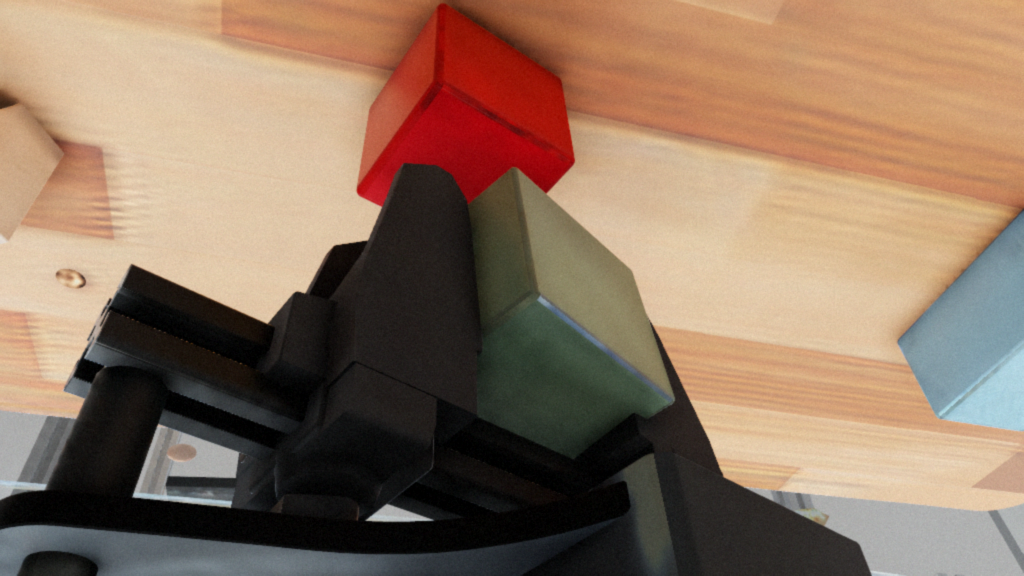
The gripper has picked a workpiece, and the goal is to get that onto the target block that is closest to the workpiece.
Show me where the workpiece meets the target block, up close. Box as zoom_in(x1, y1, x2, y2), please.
zoom_in(180, 6, 750, 576)
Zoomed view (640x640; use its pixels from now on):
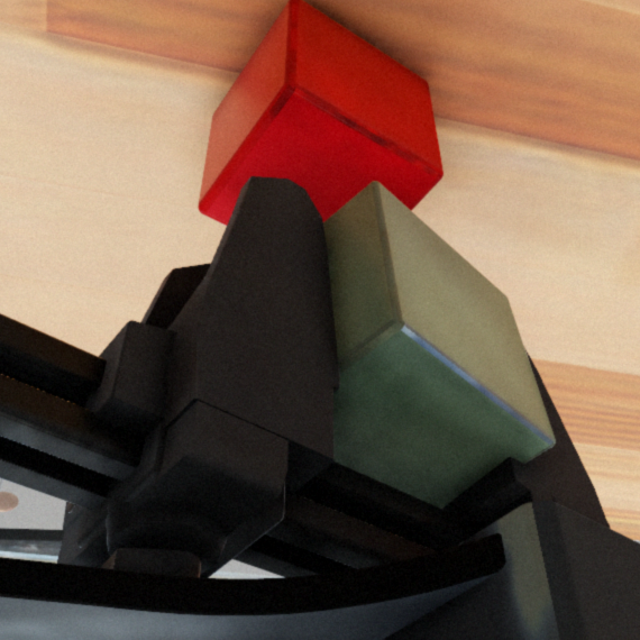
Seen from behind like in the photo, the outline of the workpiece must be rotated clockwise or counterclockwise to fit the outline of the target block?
counterclockwise
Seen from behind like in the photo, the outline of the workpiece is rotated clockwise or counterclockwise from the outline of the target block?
clockwise
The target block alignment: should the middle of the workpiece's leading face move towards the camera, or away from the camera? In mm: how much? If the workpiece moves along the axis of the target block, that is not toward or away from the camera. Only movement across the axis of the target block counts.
towards, 0.2 mm
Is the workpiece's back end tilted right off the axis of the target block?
yes
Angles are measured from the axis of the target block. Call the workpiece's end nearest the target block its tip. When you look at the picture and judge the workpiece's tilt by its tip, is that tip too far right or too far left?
The tip is too far left.
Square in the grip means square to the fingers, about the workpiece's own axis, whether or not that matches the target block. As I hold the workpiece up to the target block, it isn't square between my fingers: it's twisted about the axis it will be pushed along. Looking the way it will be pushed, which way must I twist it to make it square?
Counterclockwise
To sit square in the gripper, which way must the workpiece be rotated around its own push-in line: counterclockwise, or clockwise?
It must be rotated counterclockwise, by 8 degrees.
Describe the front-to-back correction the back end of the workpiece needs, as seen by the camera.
Leaning away from the camera
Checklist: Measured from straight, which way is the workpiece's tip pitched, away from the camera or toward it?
The tip is pitched 5° away from the camera.
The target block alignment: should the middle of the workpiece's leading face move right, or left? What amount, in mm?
left, 7.1 mm
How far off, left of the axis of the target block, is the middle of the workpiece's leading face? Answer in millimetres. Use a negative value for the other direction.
-7.1
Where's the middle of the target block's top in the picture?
(319, 195)
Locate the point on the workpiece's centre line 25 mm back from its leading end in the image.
(386, 431)
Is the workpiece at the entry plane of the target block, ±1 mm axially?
no
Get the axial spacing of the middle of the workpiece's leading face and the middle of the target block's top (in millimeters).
24.4 mm
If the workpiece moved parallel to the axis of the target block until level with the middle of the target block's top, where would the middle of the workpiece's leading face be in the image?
(362, 195)
